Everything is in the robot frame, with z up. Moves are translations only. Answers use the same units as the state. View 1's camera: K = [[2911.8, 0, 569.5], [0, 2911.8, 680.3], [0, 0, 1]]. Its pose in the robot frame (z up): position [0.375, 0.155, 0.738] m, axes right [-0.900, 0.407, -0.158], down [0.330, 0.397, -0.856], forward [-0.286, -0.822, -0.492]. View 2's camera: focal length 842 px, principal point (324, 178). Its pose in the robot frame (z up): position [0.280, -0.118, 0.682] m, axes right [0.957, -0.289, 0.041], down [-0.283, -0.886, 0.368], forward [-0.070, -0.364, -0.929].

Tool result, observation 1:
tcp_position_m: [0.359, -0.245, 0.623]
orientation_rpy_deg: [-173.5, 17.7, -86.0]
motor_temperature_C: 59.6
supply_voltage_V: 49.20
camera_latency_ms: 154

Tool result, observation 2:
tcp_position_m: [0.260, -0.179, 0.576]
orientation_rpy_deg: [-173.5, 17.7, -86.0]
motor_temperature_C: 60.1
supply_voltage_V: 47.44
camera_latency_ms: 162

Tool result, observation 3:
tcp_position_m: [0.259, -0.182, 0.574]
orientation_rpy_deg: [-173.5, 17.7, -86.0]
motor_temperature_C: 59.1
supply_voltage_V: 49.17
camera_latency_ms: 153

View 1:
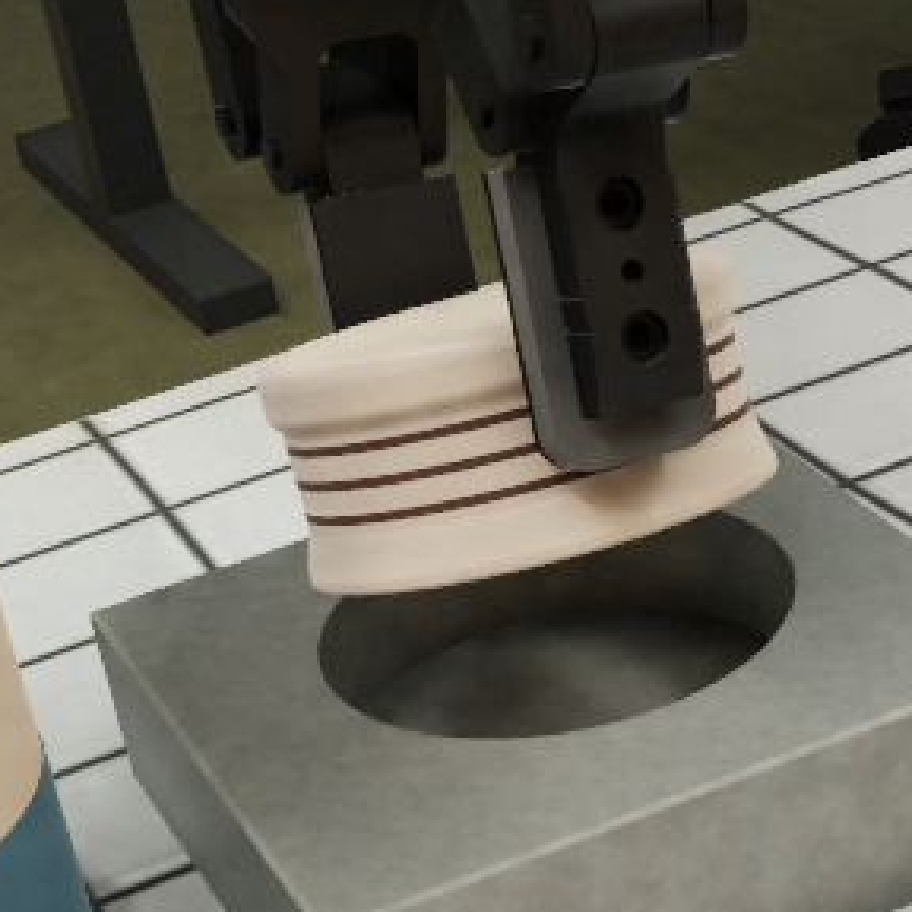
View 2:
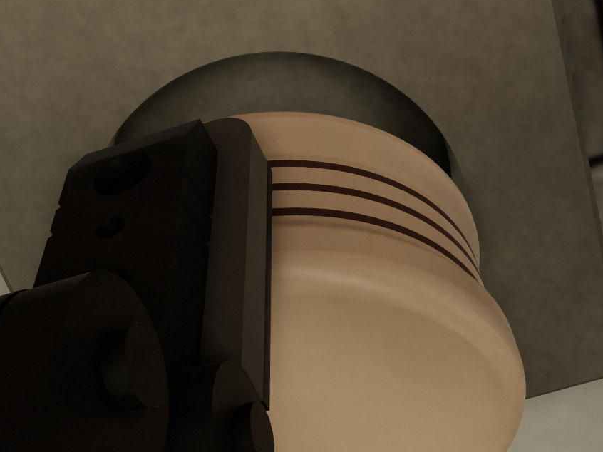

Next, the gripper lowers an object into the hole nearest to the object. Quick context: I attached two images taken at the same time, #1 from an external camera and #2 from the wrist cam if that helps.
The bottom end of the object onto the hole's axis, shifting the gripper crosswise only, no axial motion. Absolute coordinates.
[0.260, -0.182, 0.574]
